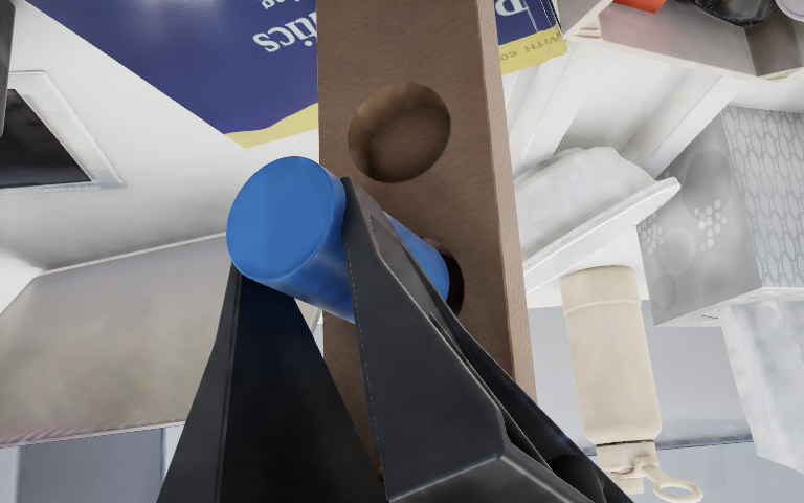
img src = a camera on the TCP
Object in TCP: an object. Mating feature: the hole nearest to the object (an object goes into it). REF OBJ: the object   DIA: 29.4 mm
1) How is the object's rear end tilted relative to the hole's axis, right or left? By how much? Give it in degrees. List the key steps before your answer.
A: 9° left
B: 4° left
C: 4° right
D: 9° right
Leading end at [403, 288]
50 mm back along its center line: [302, 231]
If it were straight, that would be at [332, 238]
The difference has a component of 31.9 px left
At about 4.03 px/mm, that's 31.9 / 4.03 = 7.9 mm
Its rear end leans asin(7.9 / 50) = 9° that way, so its leading end points right
So: A

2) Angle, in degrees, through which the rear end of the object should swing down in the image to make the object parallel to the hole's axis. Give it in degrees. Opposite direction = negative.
3

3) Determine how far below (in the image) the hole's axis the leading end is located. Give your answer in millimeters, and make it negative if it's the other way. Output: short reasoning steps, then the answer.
Leading end at [403, 288], hole at [407, 292]
Gap along the axis ≈ 3.3 mm
Pushed straight in, it lands at [406, 291]
Its miss has a component of 0.9 px up in the image
Scale that way ≈ 3.34 px/mm
Offset = 0.9 / 3.34 = 0.3 mm
So: -0.3
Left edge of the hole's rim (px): [353, 296]
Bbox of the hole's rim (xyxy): [353, 236, 463, 350]
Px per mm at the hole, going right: 3.3
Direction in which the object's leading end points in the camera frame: [0.47, 0.31, 0.83]
